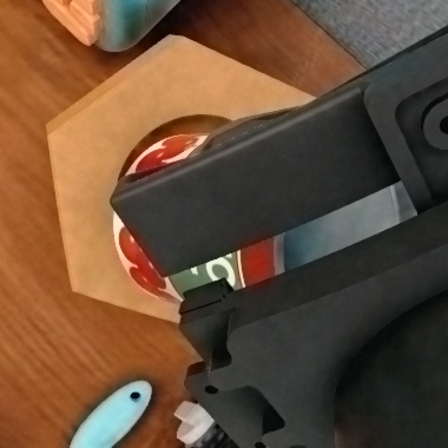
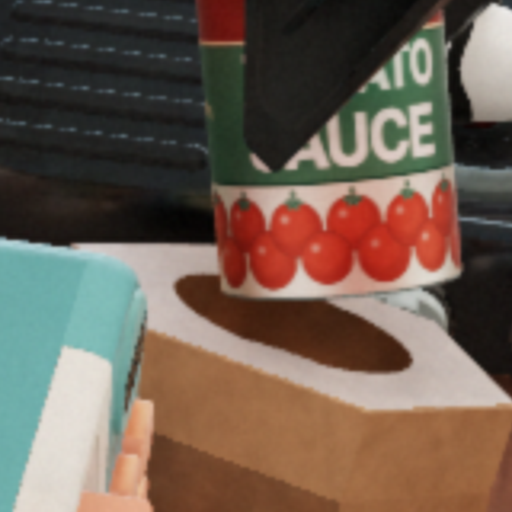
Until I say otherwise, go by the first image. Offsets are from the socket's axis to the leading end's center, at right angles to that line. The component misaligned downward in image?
Yes

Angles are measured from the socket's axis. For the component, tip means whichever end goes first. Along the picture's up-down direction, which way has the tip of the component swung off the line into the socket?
Downward

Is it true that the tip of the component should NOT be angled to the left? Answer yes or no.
yes

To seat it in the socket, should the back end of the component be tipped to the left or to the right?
left

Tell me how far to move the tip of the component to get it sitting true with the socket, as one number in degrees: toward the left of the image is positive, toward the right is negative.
-21°

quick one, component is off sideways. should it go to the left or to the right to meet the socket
to the right

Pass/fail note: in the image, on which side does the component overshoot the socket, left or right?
Left
